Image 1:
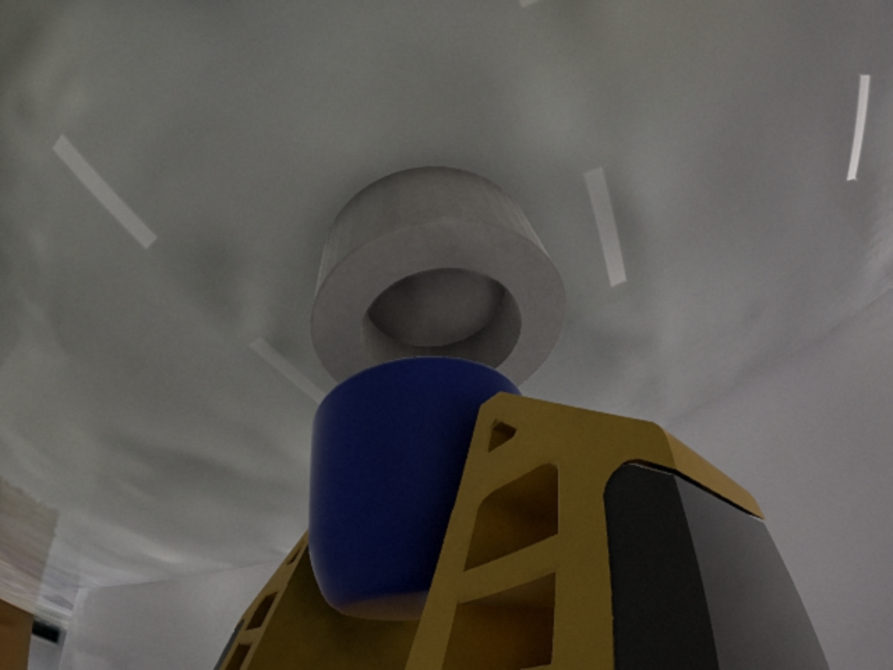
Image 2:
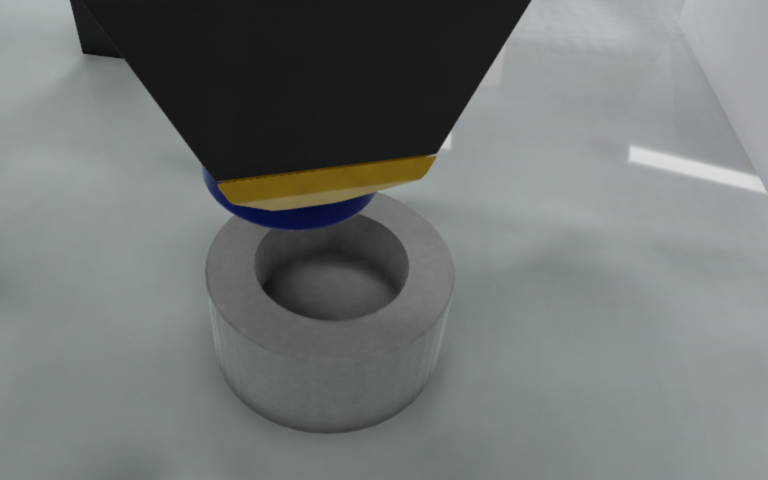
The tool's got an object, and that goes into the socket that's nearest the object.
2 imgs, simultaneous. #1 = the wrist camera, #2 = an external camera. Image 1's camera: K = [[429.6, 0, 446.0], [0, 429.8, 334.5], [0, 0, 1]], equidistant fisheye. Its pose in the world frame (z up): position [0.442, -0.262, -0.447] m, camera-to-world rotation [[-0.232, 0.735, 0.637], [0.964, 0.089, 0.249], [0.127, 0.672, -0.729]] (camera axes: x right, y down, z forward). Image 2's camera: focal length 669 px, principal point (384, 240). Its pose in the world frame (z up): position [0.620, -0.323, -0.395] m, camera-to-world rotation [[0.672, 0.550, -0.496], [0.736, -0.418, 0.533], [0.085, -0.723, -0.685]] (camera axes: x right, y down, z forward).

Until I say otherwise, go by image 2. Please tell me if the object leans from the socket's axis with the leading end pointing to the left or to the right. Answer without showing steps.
left

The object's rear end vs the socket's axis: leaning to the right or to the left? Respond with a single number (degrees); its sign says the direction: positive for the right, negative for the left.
2.5

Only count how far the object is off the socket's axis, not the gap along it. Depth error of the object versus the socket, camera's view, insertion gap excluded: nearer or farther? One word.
nearer

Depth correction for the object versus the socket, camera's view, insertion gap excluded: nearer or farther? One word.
farther

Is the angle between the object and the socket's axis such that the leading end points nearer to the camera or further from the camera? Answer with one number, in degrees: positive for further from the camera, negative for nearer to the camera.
1.0
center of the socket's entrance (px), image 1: (442, 336)
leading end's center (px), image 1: (419, 421)
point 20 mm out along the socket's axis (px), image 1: (452, 392)
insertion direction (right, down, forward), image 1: [-0.13, -0.67, 0.73]
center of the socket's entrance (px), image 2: (332, 260)
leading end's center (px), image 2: (292, 174)
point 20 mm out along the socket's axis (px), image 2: (334, 208)
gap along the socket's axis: 33.0 mm
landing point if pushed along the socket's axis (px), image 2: (293, 266)
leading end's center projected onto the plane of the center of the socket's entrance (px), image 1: (409, 318)
